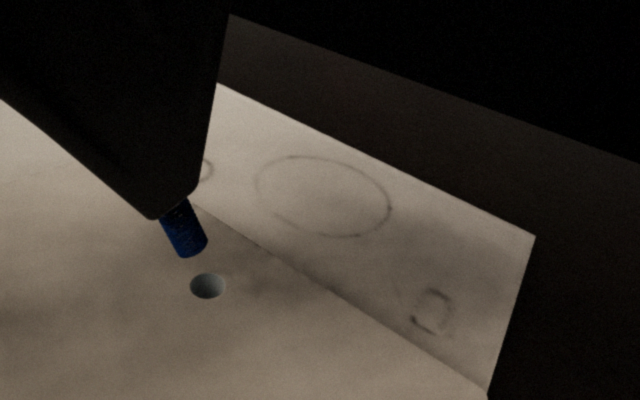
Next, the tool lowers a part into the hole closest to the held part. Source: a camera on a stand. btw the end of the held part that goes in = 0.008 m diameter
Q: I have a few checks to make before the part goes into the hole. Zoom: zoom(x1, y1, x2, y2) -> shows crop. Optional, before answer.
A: zoom(120, 180, 290, 350)
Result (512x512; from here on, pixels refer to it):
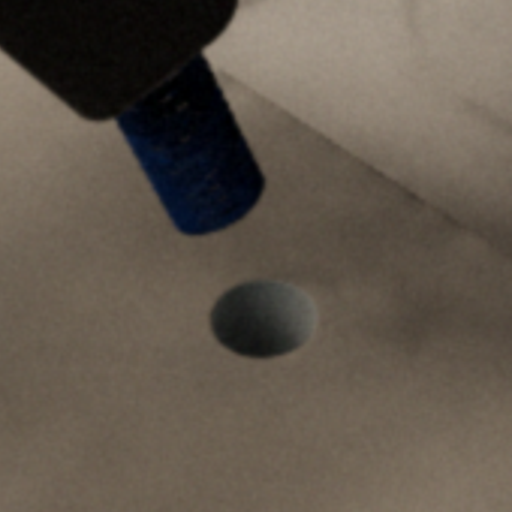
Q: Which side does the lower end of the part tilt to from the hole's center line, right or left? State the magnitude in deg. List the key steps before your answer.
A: Lower end at (219,200)
10 mm back along its center line: (170,107)
If it were straight, that would be at (222,105)
The difference has a component of 52.6 px left
At about 13.47 px/mm, that's 52.6 / 13.47 = 3.9 mm
Its back end leans asin(3.9 / 10) = 23° that way, so its lower end points right
Answer: right, 23°
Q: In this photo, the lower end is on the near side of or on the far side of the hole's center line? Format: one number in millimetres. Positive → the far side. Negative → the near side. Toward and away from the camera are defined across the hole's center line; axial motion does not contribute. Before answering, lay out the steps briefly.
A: Lower end at (219,200), hole at (264,316)
Gap along the axis ≈ 15.2 mm
Pushed straight in, it lands at (214,325)
Its miss has a component of 8.3 px to the near side
Scale that way ≈ 8.43 px/mm
Offset = 8.3 / 8.43 = 1.0 mm
Answer: -1.0
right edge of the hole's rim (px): (316,316)
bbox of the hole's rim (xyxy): [211, 279, 316, 356]
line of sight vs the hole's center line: 42°
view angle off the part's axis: 55°
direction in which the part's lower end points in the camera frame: [0.20, 0.79, 0.58]
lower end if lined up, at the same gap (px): (273,193)
